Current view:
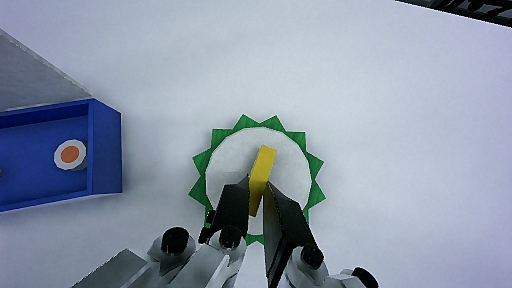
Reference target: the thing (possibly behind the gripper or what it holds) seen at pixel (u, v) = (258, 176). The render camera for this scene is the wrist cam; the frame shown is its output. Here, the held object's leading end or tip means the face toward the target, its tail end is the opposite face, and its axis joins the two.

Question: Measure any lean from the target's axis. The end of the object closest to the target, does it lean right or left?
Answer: It leans left.
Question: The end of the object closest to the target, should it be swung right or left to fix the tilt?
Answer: It should be swung right.
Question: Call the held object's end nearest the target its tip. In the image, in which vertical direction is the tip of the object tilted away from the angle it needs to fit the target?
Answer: Down
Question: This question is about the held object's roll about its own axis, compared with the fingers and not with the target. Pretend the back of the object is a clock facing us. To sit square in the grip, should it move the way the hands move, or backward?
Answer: It should move backward, 7.8°.
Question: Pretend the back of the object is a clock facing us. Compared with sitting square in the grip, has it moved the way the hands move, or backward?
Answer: It has moved the way the hands move, 7.8°.
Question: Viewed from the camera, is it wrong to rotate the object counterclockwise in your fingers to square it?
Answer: No
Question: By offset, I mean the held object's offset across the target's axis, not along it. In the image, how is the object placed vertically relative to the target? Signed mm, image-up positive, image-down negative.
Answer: -3.0 mm
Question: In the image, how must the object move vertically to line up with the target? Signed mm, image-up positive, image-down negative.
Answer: +3.0 mm
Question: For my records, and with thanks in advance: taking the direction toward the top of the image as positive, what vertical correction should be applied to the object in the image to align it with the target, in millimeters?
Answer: +3.0 mm
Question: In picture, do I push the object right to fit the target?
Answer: Yes
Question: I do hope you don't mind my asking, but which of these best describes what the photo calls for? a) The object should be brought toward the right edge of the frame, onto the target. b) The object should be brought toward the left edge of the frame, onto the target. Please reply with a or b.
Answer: a
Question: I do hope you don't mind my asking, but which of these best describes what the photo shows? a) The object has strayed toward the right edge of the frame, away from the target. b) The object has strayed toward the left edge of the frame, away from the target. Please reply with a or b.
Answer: b
